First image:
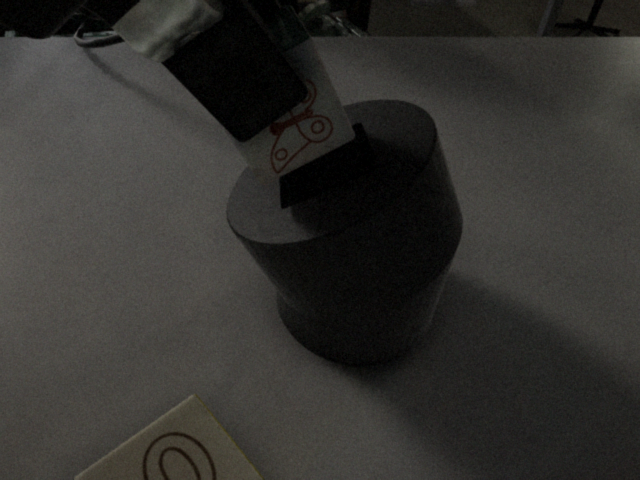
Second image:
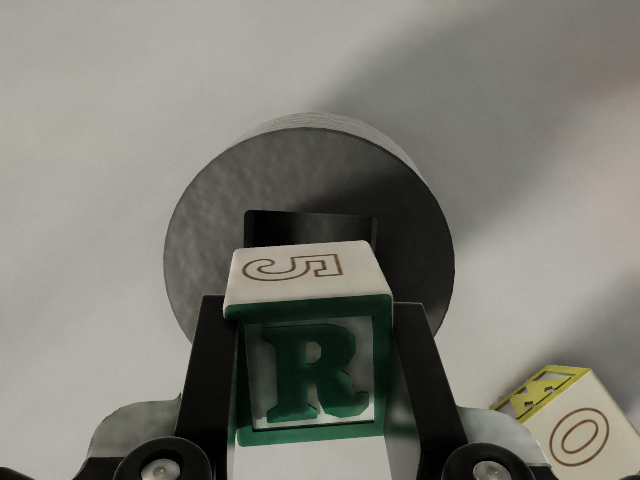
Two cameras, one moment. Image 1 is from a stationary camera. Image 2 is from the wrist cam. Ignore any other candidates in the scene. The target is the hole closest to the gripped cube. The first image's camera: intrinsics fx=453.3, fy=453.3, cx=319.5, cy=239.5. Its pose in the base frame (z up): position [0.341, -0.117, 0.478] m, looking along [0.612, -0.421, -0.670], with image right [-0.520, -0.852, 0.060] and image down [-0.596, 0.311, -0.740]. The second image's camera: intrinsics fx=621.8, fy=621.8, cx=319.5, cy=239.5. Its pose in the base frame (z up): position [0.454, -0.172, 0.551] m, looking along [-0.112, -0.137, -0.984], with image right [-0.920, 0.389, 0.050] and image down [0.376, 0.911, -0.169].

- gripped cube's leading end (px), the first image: (299,137)
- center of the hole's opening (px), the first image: (323,162)
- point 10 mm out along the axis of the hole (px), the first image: (310,137)
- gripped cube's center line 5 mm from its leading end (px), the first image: (291,124)
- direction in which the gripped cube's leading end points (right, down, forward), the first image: [0.40, 0.62, 0.68]
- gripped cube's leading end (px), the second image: (304,305)
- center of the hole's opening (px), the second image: (307,275)
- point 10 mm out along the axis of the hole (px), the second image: (305,290)
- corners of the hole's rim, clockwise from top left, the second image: (243,209), (377,216), (368,337), (242,330)
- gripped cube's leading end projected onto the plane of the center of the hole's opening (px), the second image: (307,287)
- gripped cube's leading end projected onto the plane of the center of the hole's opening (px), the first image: (314,167)
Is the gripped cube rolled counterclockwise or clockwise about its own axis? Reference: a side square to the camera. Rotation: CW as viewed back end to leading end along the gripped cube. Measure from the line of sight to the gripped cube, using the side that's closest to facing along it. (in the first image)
clockwise
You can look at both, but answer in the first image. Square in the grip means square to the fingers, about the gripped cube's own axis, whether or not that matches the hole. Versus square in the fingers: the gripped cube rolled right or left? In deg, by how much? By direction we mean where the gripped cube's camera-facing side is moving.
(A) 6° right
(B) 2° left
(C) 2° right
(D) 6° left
A
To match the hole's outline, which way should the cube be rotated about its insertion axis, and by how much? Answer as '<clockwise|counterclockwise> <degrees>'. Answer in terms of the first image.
clockwise 5
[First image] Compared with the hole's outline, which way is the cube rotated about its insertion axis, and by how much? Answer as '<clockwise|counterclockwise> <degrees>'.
counterclockwise 5
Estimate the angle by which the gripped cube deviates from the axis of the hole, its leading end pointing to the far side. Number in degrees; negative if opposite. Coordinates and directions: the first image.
6
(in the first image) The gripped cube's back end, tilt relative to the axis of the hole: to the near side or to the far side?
near side
